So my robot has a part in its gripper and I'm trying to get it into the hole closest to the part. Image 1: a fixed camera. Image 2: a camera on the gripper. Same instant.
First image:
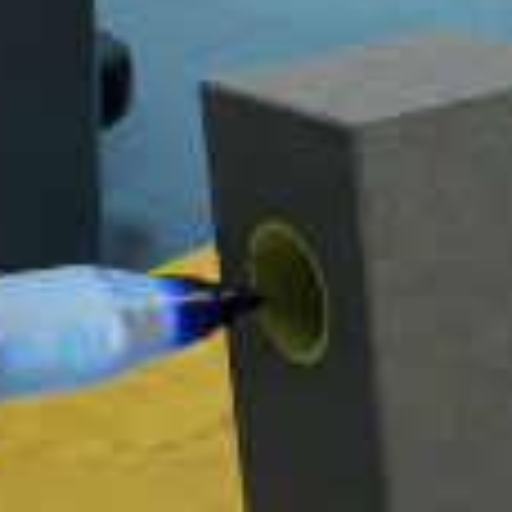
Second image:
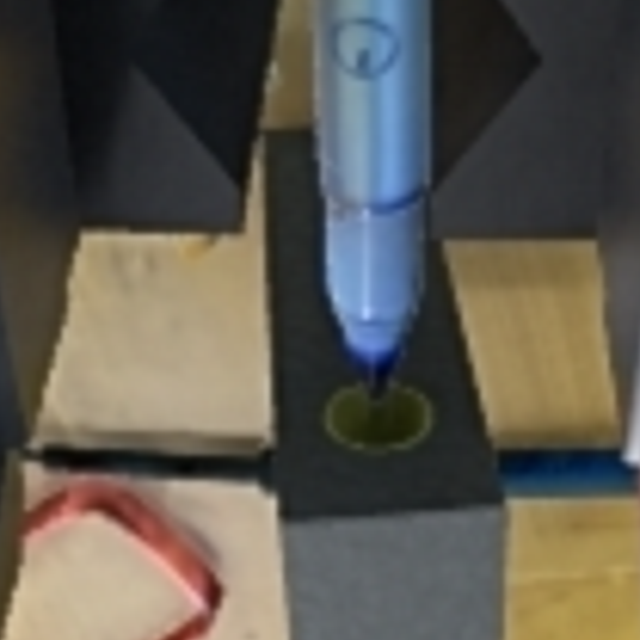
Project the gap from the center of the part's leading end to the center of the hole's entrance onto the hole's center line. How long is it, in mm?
2 mm

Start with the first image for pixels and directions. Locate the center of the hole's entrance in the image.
[287, 291]

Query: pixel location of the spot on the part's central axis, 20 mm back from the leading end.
[37, 333]

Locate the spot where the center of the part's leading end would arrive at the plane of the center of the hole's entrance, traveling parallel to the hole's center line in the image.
[288, 291]

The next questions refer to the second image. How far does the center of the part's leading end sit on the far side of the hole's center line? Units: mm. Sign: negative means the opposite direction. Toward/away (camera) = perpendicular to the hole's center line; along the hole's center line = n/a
0

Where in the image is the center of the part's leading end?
[377, 404]

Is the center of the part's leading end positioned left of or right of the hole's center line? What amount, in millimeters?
0 mm

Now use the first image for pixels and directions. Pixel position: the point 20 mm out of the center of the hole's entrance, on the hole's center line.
[58, 351]

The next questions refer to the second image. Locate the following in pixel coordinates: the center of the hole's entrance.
[378, 416]

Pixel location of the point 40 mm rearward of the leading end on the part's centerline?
[374, 72]

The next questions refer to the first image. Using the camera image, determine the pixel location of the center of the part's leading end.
[271, 295]

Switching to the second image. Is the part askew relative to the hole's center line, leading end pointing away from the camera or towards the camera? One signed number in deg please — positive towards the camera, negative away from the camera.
-5

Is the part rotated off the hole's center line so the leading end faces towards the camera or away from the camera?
away

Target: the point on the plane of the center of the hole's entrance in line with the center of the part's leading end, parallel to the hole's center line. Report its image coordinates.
[378, 416]
